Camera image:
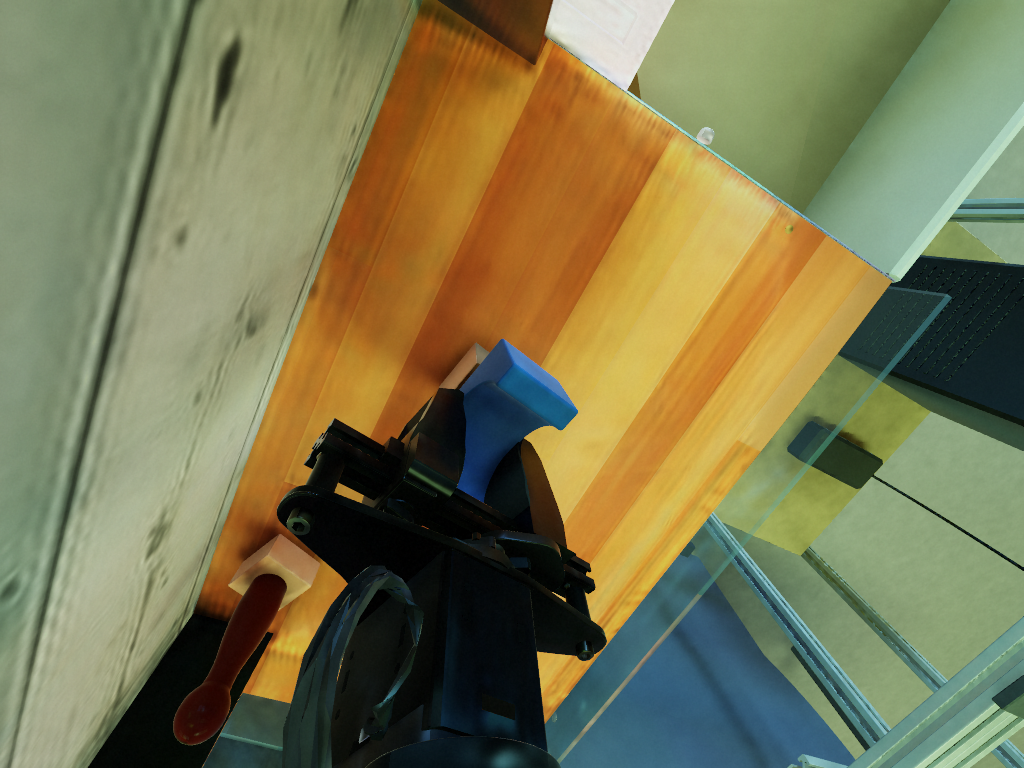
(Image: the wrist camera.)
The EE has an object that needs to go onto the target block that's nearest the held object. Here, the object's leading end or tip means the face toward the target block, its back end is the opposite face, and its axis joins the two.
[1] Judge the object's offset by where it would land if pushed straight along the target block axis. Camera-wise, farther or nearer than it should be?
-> Nearer

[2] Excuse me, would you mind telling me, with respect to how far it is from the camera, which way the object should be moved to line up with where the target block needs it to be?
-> Farther from the camera

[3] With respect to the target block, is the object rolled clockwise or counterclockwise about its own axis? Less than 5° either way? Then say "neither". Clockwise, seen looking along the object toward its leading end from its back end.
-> neither

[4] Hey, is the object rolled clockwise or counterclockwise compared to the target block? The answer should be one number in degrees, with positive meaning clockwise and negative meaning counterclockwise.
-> 0

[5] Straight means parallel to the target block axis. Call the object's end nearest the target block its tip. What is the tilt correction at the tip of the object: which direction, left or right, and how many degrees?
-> Right, 5°

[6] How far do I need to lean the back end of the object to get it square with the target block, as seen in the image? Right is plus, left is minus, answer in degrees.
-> -5°
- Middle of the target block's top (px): (481, 407)
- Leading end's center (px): (482, 416)
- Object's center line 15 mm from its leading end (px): (487, 434)
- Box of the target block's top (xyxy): [433, 361, 530, 449]
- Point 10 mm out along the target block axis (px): (482, 417)
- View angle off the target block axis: 25°
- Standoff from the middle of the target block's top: 13 mm
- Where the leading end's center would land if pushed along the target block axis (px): (481, 403)
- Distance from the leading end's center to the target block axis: 2 mm
